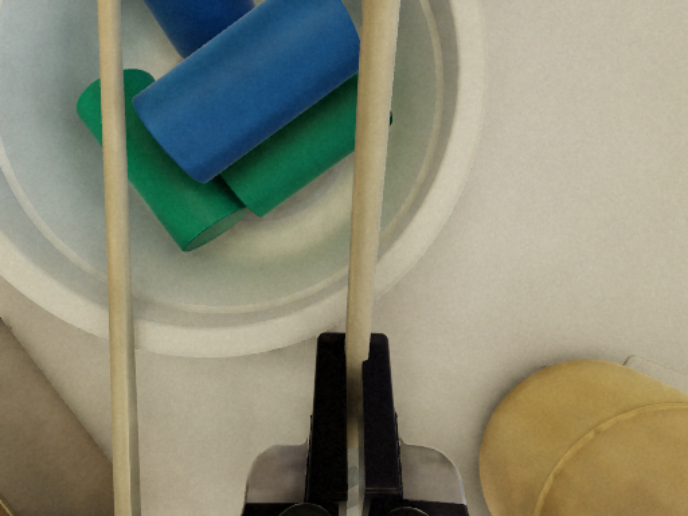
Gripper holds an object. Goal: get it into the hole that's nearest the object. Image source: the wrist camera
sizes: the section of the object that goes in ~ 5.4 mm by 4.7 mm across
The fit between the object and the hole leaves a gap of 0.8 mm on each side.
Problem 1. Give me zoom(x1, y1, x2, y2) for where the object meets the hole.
zoom(280, 356, 440, 516)
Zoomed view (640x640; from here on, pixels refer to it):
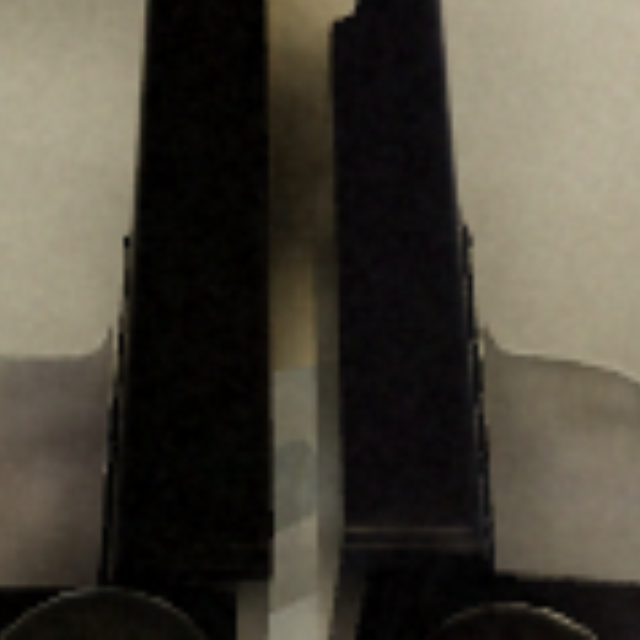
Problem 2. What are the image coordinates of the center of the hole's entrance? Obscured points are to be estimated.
(284, 485)
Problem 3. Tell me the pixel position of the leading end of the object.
(283, 342)
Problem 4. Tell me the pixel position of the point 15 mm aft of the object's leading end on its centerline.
(292, 209)
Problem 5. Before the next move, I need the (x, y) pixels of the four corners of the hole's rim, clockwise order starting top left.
(225, 470), (304, 435), (344, 501), (262, 540)
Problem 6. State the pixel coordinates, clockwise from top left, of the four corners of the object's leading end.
(242, 315), (315, 309), (324, 370), (249, 376)
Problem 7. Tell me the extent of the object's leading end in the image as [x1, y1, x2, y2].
[242, 309, 324, 376]
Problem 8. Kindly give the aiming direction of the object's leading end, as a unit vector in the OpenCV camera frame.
[-0.03, 0.84, 0.54]
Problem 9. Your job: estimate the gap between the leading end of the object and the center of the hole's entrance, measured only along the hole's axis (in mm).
15 mm
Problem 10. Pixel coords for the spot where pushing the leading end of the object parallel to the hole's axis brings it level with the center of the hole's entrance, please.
(275, 483)
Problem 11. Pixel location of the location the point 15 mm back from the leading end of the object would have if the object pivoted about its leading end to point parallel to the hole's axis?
(291, 180)
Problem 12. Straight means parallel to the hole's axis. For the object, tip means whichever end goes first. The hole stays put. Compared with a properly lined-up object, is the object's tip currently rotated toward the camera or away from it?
The tip is rotated 9° away from the camera.
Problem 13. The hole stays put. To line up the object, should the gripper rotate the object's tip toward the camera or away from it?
Rotate the tip 9° toward the camera.
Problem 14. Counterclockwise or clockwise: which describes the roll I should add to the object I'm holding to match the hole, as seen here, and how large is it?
Counterclockwise, 21°.
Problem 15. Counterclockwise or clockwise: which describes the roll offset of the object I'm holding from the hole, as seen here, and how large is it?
Clockwise, 21°.
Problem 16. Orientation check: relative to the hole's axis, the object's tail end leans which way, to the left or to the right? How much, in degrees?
Right, 1 deg
